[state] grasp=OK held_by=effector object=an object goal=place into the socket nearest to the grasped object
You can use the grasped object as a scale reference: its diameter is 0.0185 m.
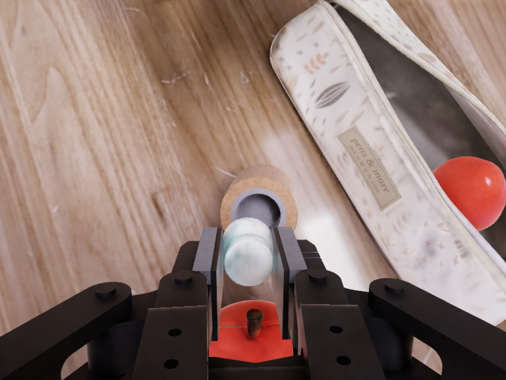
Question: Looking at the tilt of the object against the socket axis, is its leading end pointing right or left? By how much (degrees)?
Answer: 7 degrees left

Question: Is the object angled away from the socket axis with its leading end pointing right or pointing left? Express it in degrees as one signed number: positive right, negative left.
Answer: -7
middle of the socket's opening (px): [258, 215]
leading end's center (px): [247, 241]
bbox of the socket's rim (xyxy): [235, 193, 280, 236]
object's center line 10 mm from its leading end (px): [248, 252]
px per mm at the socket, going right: 2.3
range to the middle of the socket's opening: 19.1 cm
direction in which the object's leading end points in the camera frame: [-0.03, -0.24, 0.97]
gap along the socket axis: 0.0329 m
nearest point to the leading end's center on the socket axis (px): [251, 241]
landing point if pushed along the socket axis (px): [254, 216]
